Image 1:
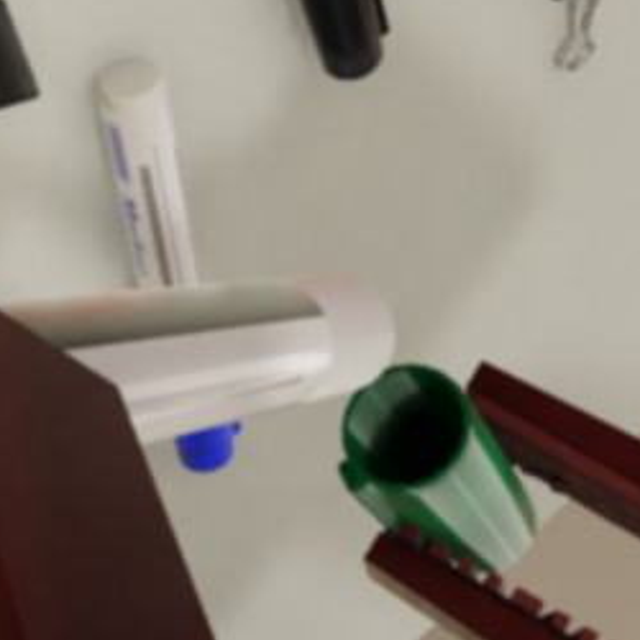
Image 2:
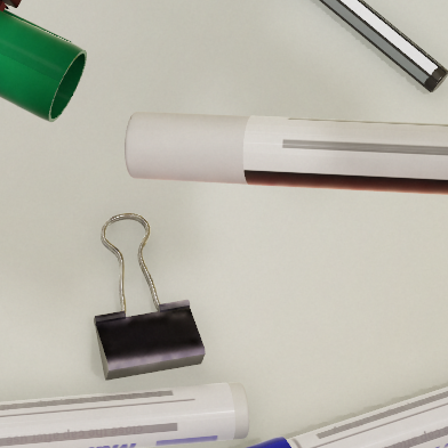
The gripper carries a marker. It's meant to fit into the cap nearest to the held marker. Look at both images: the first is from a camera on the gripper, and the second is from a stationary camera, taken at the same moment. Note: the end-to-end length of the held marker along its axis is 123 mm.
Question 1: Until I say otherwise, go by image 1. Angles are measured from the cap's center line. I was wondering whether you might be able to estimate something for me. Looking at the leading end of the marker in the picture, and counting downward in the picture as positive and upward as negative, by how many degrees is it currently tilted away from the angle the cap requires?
-23°

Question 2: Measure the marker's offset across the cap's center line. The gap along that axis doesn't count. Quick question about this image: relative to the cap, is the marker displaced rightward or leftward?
It's displaced leftward.

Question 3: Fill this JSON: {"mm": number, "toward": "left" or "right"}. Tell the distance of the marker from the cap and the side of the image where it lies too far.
{"mm": 3.2, "toward": "left"}

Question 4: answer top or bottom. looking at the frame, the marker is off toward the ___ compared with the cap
top

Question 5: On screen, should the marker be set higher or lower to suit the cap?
lower

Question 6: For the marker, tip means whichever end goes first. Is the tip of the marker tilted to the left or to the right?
The tip is tilted to the right.

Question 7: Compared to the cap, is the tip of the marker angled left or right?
Right.

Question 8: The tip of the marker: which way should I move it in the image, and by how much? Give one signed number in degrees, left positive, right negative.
2°
